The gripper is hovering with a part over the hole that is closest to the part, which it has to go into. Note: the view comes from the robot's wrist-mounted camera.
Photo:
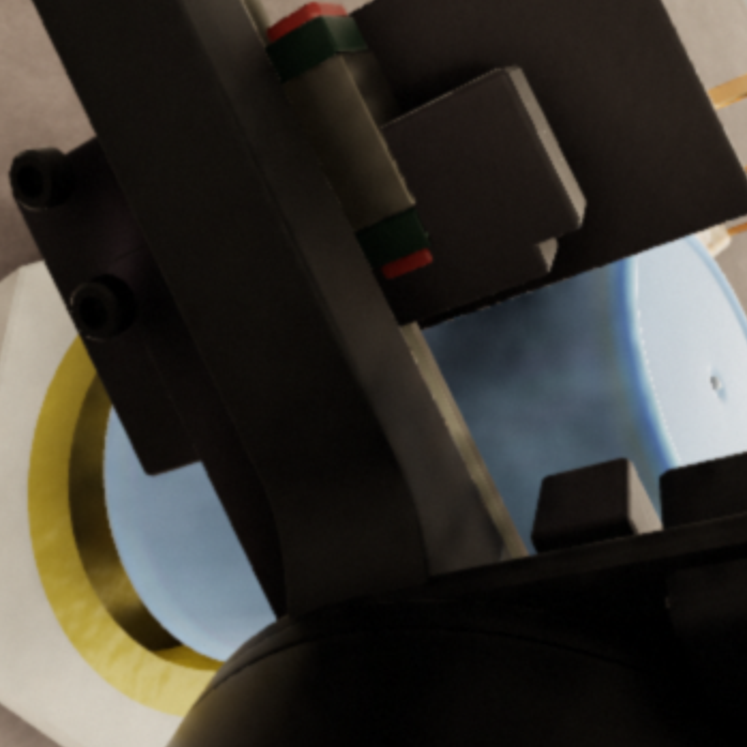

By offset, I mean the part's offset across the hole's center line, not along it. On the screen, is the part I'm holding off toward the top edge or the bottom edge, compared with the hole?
top
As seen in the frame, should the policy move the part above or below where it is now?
Below
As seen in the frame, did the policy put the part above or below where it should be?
Above
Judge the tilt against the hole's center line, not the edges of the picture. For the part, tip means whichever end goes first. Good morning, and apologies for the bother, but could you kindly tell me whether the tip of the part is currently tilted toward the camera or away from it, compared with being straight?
Toward
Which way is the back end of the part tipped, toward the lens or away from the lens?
Away from the lens
